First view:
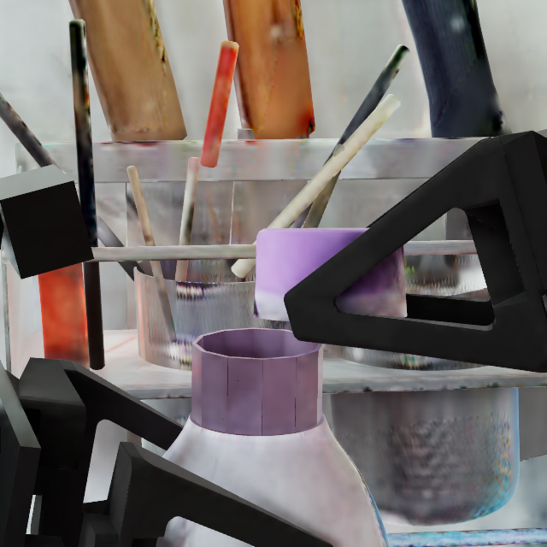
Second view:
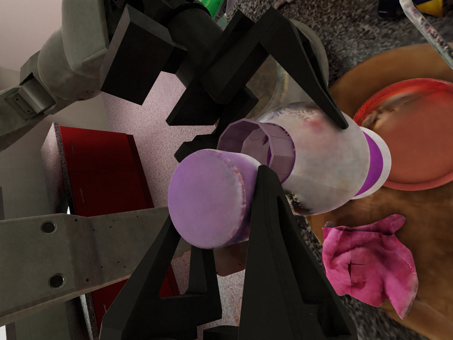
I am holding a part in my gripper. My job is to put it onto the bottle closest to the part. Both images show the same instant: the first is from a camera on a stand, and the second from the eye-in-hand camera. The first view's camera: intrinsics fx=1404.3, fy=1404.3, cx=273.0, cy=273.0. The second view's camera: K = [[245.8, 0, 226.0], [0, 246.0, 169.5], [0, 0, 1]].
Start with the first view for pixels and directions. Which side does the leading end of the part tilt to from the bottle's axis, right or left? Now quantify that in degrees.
1° right
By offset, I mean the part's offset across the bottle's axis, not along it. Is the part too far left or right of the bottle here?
right
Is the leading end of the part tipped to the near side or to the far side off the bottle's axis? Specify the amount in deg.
9° to the near side
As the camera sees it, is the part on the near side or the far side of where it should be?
the near side
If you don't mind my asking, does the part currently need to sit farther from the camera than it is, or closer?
farther
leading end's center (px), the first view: (330, 317)
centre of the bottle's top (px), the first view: (258, 342)
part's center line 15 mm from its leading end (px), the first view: (329, 270)
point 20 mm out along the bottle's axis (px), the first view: (258, 282)
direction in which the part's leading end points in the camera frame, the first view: [0.00, 1.00, 0.04]
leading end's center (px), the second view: (233, 196)
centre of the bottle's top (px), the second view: (242, 154)
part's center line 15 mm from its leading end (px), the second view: (217, 197)
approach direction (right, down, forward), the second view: [0.65, -0.01, 0.76]
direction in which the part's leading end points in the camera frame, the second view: [0.54, 0.06, 0.84]
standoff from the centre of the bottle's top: 10.3 mm
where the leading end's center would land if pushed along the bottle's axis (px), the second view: (244, 195)
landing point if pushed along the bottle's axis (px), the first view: (329, 348)
